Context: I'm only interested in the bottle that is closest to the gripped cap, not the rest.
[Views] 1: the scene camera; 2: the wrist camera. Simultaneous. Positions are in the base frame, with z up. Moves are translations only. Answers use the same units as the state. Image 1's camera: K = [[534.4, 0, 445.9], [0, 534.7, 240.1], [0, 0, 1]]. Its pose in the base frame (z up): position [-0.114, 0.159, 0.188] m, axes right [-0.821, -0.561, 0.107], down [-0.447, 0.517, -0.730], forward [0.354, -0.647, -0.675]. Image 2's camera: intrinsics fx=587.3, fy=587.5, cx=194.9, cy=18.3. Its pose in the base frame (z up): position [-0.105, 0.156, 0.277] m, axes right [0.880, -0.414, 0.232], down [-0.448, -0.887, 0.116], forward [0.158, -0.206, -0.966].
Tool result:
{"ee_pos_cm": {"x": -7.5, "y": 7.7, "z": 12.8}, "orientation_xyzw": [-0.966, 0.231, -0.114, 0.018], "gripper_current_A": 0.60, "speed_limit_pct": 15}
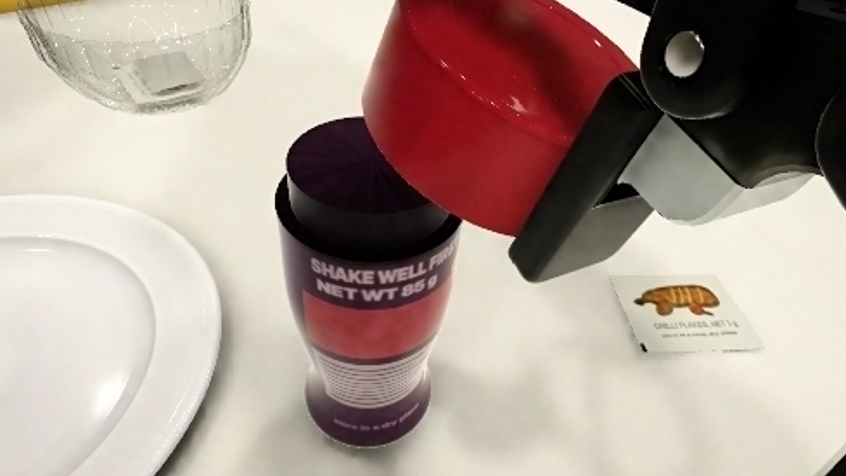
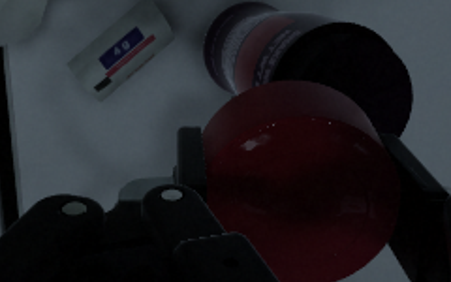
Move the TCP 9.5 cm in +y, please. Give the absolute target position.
{"x": -7.5, "y": 17.2, "z": 12.8}
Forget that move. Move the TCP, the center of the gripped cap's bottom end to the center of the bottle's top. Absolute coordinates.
{"x": -4.2, "y": 7.0, "z": 10.4}
